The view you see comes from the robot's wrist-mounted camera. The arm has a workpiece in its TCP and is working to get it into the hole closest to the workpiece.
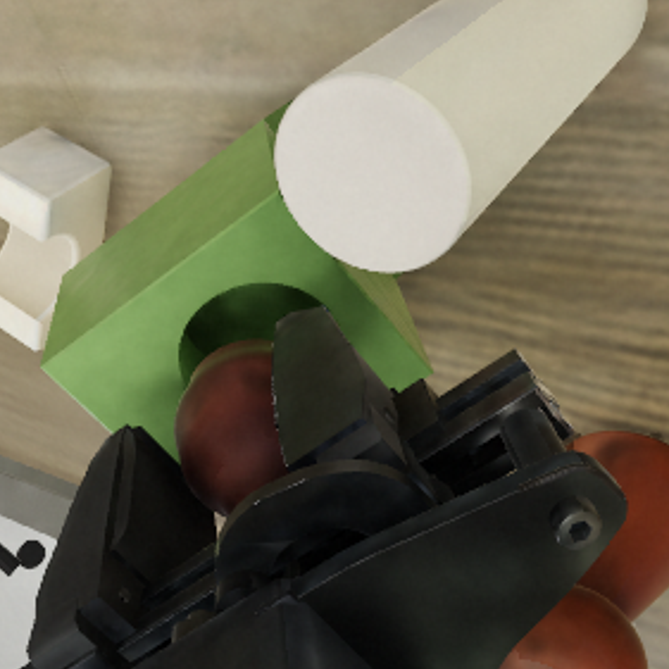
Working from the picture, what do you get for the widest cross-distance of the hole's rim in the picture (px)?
166
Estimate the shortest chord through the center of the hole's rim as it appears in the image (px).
140
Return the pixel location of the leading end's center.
[250, 389]
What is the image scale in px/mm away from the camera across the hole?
4.3
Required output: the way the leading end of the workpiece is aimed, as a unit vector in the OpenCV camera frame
[-0.08, -0.55, 0.83]
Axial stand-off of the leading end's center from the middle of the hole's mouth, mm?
1.9 mm
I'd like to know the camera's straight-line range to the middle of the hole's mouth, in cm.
19.1 cm
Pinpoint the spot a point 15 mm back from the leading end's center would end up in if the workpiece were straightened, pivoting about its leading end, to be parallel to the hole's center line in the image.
[255, 435]
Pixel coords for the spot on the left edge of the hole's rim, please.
[179, 365]
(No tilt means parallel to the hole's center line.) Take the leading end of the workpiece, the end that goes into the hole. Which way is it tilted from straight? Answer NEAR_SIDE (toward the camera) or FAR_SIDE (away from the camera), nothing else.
NEAR_SIDE
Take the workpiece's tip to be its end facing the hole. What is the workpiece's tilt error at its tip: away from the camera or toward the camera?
The tip is off by 5.8° toward the camera.
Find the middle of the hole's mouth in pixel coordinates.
[261, 355]
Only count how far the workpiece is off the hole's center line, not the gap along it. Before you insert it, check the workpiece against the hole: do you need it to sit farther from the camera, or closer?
Closer
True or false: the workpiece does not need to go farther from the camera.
True
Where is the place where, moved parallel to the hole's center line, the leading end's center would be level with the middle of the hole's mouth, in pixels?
[250, 384]
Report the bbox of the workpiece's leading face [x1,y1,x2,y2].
[186, 337, 315, 438]
